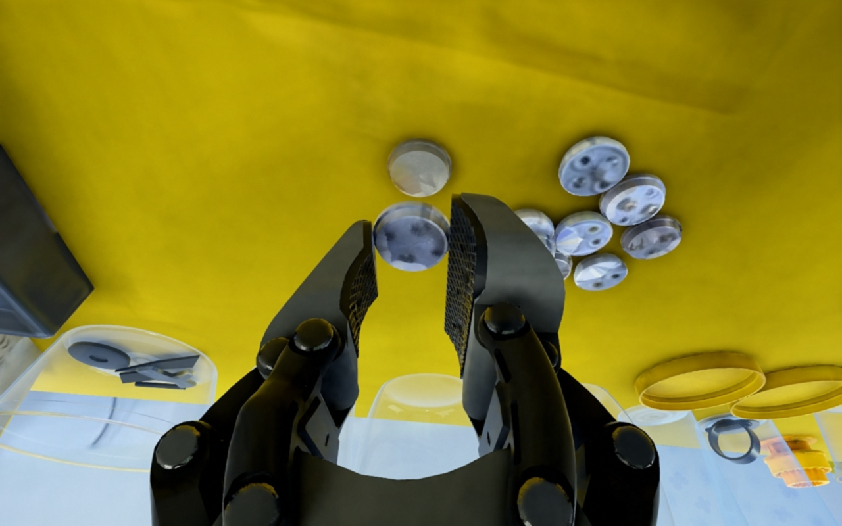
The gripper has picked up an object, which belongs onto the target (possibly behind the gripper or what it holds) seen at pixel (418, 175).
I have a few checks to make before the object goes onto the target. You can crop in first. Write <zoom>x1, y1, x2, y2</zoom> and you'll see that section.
<zoom>300, 90, 520, 310</zoom>
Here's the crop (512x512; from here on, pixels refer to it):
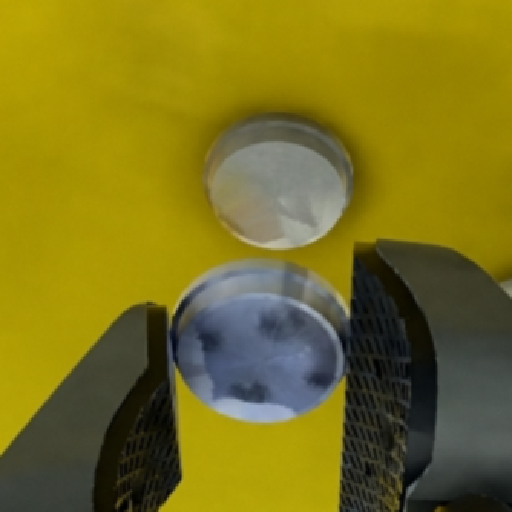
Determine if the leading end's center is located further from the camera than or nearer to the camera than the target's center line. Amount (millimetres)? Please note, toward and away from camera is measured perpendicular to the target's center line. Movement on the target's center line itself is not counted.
4.6 mm nearer
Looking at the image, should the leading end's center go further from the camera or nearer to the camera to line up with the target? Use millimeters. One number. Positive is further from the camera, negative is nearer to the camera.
4.6
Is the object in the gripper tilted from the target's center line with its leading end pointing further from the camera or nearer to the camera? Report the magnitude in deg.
9° further
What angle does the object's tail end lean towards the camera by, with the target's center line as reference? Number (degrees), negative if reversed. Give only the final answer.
9
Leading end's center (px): x=262, y=332
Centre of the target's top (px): x=277, y=198
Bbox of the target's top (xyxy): [209, 140, 345, 250]
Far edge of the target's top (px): x=275, y=250
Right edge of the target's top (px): x=345, y=201
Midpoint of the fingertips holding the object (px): x=261, y=317
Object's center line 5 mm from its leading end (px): x=260, y=354
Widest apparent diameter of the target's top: 136 px
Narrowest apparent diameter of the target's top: 109 px
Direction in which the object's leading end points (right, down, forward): [0.03, -0.67, 0.74]
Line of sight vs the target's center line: 38°
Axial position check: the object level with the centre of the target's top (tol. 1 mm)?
No
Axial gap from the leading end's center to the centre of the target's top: 36.1 mm
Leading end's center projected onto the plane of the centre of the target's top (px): x=269, y=176
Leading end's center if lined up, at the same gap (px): x=272, y=354
